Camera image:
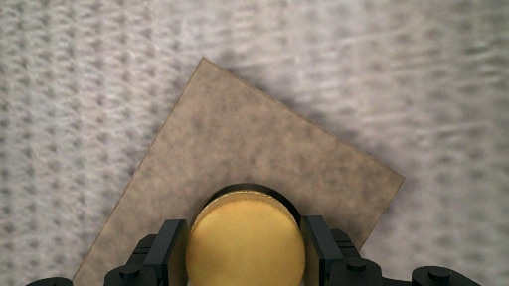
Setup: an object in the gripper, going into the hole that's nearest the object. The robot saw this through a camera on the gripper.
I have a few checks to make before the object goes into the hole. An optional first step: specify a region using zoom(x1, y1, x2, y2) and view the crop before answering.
zoom(120, 66, 340, 286)
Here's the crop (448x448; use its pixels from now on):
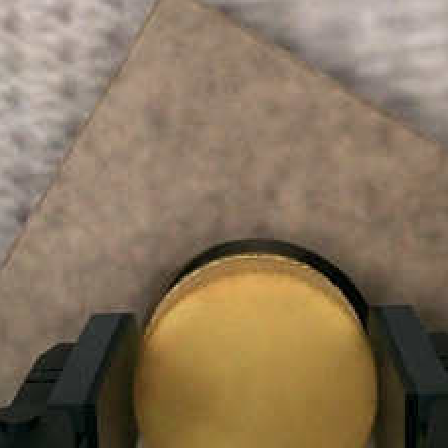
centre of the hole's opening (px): (258, 364)
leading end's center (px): (254, 364)
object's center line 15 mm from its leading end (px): (256, 388)
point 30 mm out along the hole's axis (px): (226, 407)
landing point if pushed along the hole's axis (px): (258, 359)
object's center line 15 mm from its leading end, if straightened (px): (239, 385)
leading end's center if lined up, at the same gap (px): (254, 369)

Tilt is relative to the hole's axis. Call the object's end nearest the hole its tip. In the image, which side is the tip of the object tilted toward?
Left

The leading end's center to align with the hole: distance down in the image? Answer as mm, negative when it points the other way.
0.8
